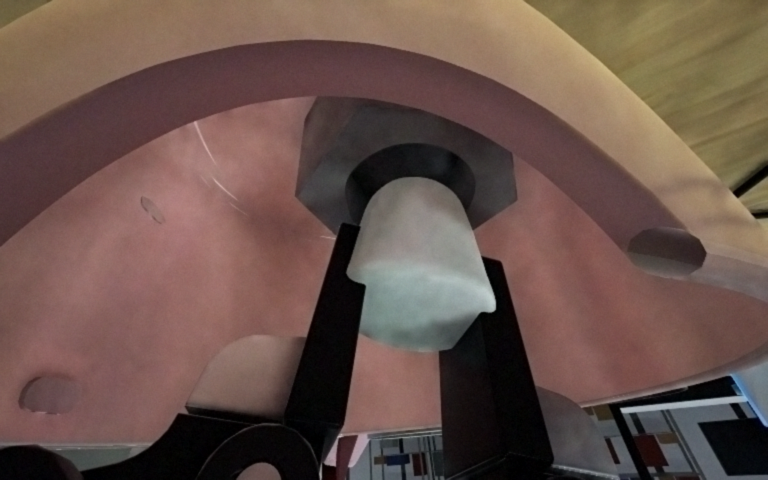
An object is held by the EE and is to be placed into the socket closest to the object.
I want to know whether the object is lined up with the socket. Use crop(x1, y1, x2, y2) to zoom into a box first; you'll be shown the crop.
crop(220, 10, 540, 330)
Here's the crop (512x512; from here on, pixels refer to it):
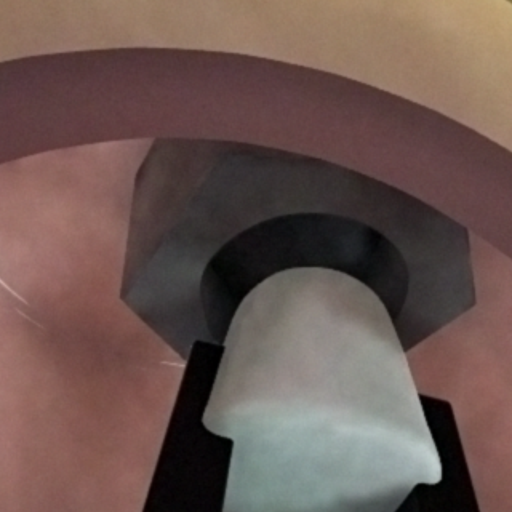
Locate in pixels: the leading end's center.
[311, 340]
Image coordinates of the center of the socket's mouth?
[306, 303]
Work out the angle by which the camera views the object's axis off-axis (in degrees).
37°
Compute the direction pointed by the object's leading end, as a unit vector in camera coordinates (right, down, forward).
[0.08, -0.65, 0.76]
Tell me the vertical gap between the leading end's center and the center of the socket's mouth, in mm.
5.4 mm
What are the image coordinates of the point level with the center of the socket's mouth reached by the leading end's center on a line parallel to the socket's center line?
[307, 315]
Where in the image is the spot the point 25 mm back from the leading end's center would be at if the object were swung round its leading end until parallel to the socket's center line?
[336, 489]
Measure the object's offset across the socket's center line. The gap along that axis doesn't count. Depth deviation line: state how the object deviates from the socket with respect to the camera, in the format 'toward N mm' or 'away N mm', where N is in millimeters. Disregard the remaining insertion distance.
away 2.9 mm
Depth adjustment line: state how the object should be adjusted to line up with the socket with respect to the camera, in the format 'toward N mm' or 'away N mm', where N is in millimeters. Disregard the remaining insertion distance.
toward 2.9 mm
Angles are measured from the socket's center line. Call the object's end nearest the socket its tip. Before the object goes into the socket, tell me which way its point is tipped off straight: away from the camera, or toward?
Away
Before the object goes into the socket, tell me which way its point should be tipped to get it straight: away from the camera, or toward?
Toward
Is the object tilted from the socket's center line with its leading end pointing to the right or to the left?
Right
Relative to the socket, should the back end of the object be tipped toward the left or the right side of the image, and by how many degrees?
Toward the right side, 6 degrees
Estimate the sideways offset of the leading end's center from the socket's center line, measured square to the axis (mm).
2.9 mm
